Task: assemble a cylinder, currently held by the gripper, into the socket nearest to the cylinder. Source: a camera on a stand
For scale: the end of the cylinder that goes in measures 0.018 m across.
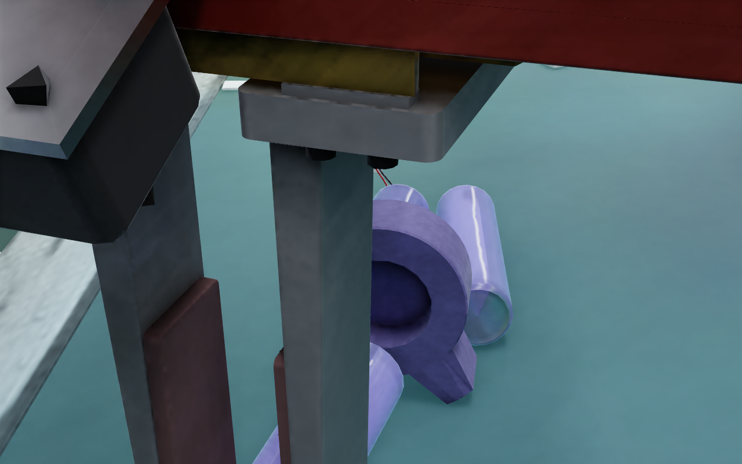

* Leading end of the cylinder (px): (364, 370)
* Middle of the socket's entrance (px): (382, 305)
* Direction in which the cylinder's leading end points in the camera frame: [0.36, -0.52, 0.78]
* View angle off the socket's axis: 30 deg
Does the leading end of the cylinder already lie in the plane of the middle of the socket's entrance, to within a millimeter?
No
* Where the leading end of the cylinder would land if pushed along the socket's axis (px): (382, 306)
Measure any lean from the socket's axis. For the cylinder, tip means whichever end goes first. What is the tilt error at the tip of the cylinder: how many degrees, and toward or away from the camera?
11° toward the camera
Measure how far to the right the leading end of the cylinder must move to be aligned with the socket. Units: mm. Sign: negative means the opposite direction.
-0.3
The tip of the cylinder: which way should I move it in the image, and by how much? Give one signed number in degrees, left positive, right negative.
11°
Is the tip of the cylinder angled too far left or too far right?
Too far right
